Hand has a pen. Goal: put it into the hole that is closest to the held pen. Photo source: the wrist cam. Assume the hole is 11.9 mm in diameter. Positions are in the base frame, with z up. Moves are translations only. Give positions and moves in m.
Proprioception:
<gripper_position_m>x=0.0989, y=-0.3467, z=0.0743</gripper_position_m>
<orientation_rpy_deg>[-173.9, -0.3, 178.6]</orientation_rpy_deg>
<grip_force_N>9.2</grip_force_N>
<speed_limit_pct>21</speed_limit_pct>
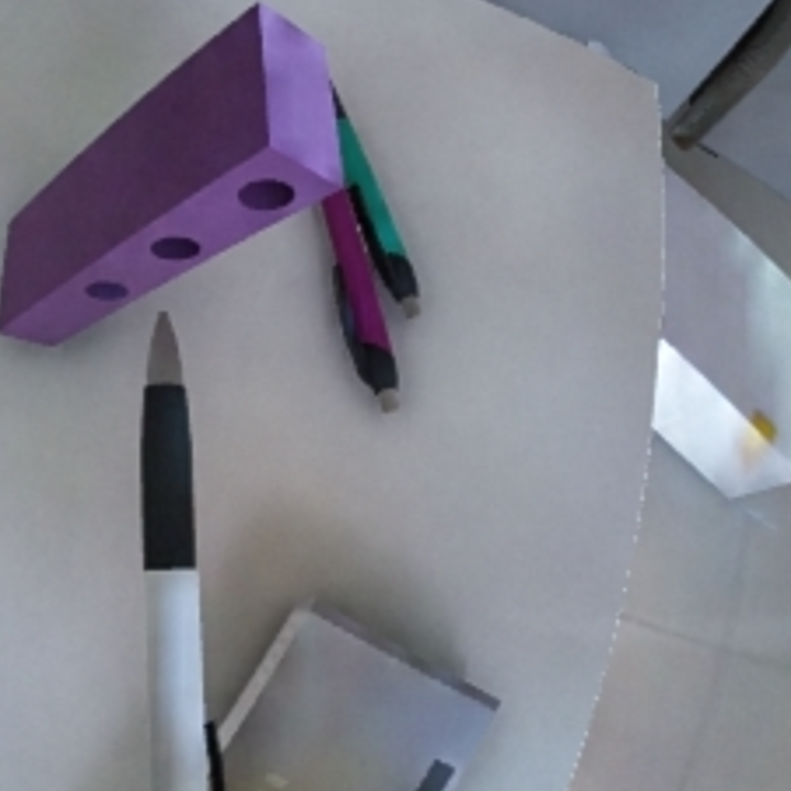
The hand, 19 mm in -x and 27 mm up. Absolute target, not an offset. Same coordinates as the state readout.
x=0.0799, y=-0.3467, z=0.1013
